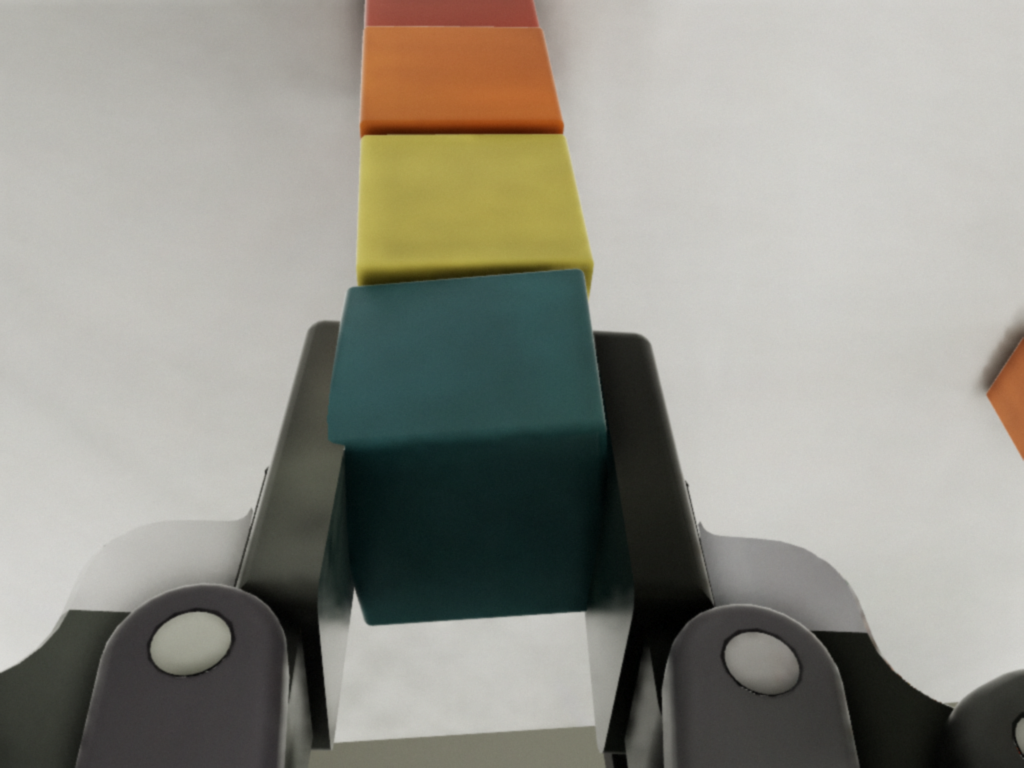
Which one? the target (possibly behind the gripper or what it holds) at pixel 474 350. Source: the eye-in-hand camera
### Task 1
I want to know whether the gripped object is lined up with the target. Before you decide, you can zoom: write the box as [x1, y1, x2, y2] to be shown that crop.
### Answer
[260, 240, 700, 680]
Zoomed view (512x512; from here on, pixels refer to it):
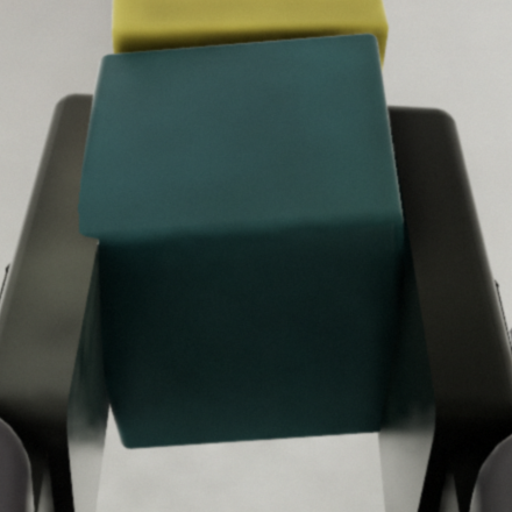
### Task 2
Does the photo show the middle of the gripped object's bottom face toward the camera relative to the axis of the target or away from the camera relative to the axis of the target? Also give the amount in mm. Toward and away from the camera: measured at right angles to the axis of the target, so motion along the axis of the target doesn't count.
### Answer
0.2 mm away
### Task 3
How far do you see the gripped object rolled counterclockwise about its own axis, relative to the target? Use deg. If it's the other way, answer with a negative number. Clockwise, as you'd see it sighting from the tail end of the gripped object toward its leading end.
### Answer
+7
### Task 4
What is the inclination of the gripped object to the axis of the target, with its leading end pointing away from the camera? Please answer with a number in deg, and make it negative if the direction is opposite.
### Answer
+8
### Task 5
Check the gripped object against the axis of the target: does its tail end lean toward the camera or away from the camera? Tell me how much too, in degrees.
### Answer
8 deg toward
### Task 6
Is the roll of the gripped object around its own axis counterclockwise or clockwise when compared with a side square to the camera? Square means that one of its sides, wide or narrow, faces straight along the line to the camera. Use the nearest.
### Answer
Counterclockwise
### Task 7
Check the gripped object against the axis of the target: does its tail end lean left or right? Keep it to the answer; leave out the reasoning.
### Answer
Left
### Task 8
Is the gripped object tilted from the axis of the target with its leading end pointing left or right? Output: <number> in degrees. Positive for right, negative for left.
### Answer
+4
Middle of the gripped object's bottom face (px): [251, 149]
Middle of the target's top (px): [249, 128]
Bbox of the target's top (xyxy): [108, 25, 392, 217]
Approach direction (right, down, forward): [-0.09, -0.73, 0.68]
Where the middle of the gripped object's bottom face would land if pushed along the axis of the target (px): [250, 129]
